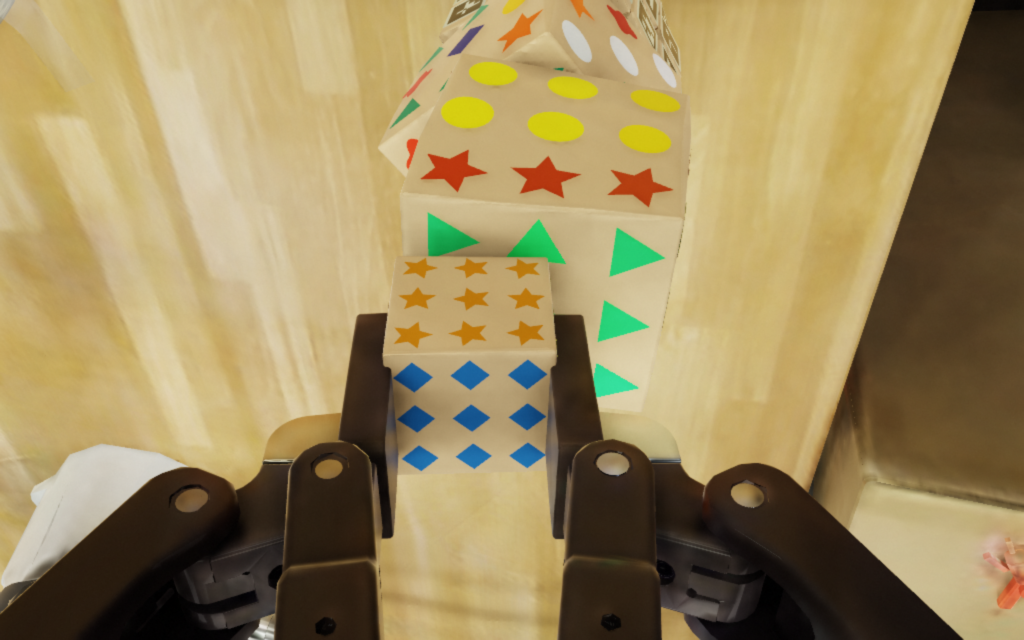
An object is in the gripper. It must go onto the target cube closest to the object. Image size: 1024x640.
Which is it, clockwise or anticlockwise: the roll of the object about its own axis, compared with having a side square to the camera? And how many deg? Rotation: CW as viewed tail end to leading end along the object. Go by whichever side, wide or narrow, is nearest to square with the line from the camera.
1° anticlockwise
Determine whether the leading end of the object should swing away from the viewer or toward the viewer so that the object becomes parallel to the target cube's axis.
Toward
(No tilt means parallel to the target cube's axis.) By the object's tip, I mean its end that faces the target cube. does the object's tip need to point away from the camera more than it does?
no
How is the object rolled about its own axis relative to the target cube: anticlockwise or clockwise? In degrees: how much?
2° anticlockwise
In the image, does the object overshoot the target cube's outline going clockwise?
No.
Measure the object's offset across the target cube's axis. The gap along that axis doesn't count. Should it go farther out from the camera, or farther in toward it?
Farther out from the camera, 2.2 mm.
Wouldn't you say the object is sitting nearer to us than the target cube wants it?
Yes
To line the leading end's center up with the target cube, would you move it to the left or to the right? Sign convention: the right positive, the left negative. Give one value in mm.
11.9
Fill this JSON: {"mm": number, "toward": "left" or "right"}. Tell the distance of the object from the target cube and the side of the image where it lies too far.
{"mm": 11.9, "toward": "left"}
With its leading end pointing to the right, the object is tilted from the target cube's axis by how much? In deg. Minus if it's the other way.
-9
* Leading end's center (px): x=472, y=315
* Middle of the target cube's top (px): x=531, y=314
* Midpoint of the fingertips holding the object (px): x=472, y=353
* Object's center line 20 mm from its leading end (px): x=471, y=379
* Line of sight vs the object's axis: 37°
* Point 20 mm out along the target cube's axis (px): x=518, y=382
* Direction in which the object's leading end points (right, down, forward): [-0.03, -0.61, 0.79]
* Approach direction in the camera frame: [0.14, -0.68, 0.72]
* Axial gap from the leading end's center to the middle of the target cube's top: 6.4 mm
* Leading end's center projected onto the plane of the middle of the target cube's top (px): x=477, y=294
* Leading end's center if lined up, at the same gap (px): x=527, y=335
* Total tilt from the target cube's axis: 11°
